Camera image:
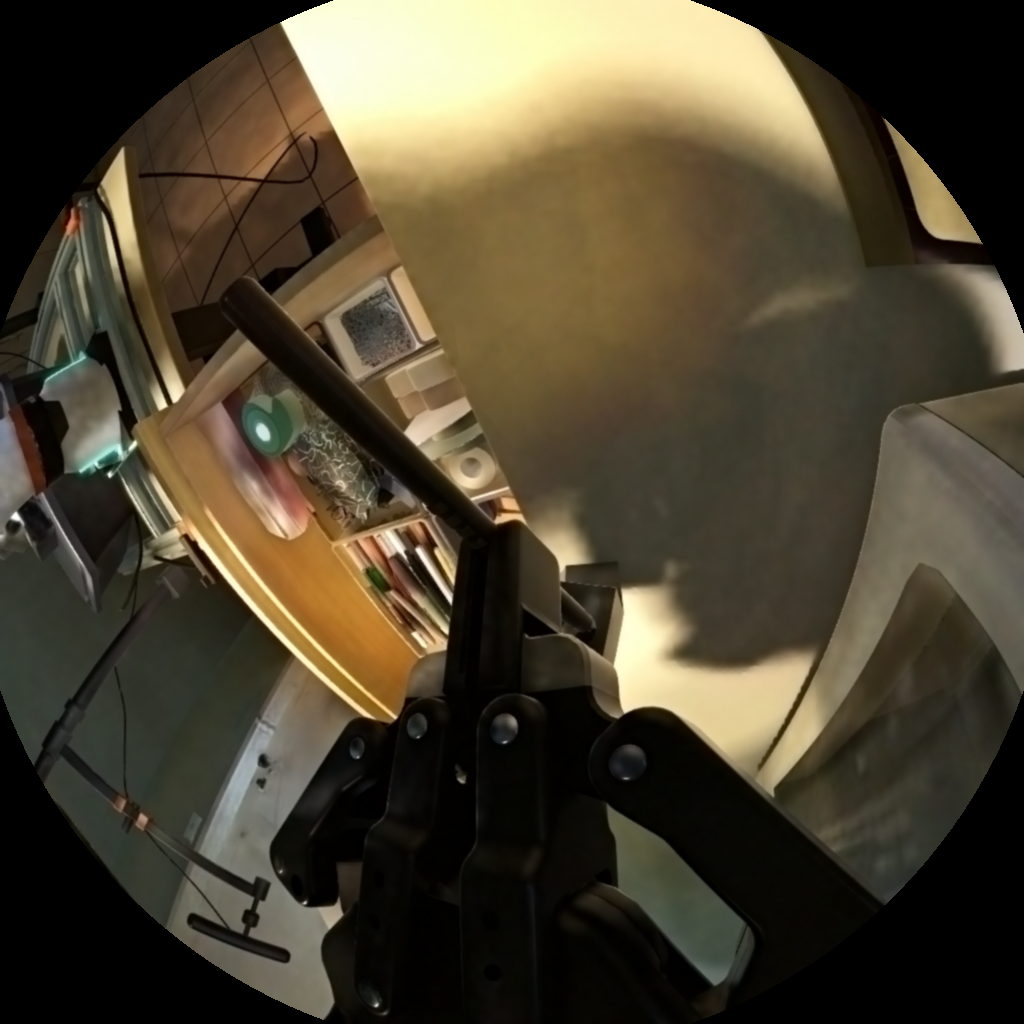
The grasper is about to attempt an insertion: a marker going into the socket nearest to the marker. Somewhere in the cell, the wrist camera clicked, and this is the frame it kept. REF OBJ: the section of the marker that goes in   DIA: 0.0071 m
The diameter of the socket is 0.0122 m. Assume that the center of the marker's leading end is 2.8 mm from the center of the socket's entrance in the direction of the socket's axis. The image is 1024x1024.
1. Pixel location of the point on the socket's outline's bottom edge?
(579, 647)
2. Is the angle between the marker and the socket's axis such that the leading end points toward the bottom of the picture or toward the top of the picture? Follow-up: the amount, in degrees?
8.1° down
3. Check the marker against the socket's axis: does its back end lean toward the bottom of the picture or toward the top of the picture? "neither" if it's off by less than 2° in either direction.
Up
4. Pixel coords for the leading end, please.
(590, 629)
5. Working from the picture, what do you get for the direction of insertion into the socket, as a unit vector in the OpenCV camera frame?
[0.35, 0.50, 0.79]
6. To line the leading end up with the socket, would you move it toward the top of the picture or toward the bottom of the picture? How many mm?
1.1 mm up
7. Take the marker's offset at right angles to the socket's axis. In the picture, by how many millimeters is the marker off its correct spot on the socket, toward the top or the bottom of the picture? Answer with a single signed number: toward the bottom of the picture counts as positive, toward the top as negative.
+1.1 mm
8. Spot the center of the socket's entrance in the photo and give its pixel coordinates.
(578, 630)
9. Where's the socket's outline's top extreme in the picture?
(577, 613)
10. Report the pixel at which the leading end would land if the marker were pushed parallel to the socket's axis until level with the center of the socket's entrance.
(592, 631)
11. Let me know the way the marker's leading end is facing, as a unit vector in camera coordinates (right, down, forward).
[0.53, 0.57, 0.63]
